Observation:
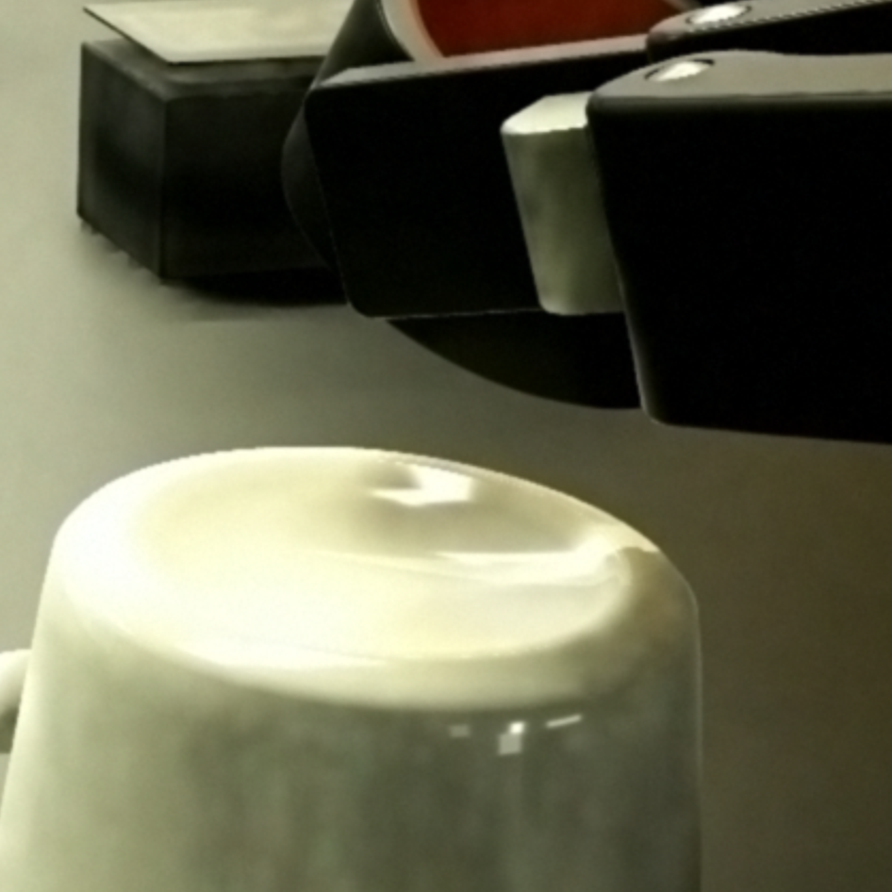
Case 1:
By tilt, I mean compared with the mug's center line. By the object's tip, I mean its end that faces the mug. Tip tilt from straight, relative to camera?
14° away from the camera.
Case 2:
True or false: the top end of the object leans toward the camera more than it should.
True
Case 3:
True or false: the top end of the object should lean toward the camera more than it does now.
False
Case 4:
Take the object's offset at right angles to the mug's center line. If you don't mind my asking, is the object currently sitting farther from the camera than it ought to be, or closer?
farther
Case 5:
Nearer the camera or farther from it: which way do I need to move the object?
Nearer the camera.
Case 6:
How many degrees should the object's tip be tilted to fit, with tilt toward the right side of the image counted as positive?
20°
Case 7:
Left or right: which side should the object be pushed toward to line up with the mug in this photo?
left
